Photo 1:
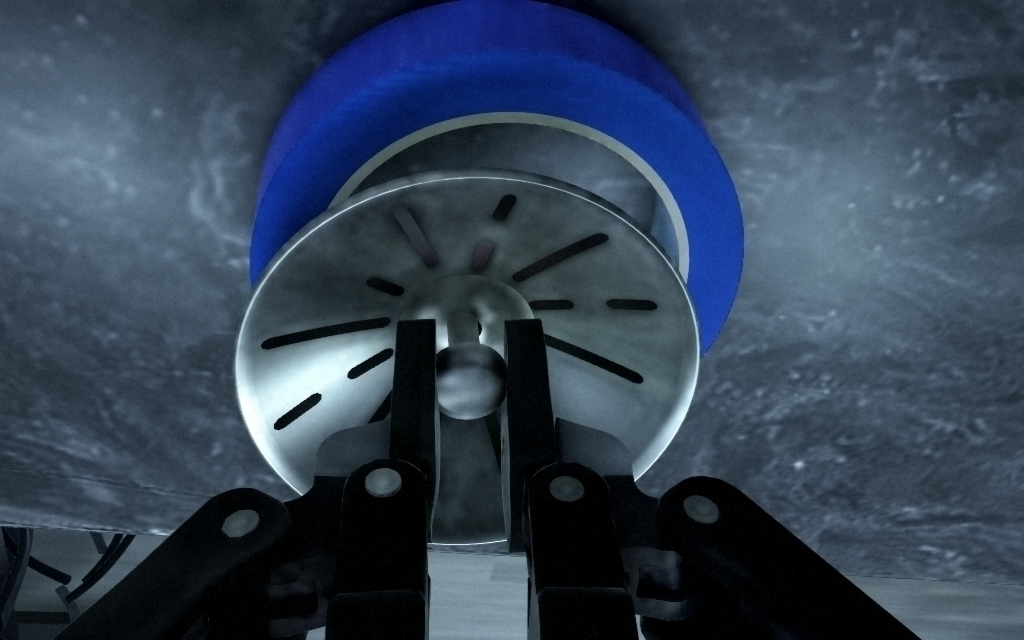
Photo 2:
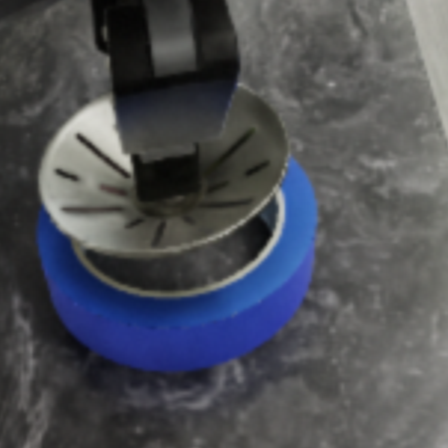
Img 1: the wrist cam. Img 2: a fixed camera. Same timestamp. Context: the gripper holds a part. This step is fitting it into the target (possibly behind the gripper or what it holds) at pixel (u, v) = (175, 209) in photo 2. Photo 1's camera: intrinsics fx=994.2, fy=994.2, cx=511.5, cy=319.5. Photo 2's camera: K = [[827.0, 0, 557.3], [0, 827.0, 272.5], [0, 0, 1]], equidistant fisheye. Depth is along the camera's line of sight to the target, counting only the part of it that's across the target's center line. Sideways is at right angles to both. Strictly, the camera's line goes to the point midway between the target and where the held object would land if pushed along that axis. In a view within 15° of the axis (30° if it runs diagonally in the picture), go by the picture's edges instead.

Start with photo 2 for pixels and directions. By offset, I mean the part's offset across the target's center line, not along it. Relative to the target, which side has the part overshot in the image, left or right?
Left

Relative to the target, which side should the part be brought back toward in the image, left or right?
Right

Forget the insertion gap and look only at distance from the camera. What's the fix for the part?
Move it away from the camera.

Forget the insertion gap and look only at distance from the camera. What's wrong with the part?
Too close to the camera.

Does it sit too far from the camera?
No.

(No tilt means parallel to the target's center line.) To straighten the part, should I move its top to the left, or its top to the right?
Top to the right

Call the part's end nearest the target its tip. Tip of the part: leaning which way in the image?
Right

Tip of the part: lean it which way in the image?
Left
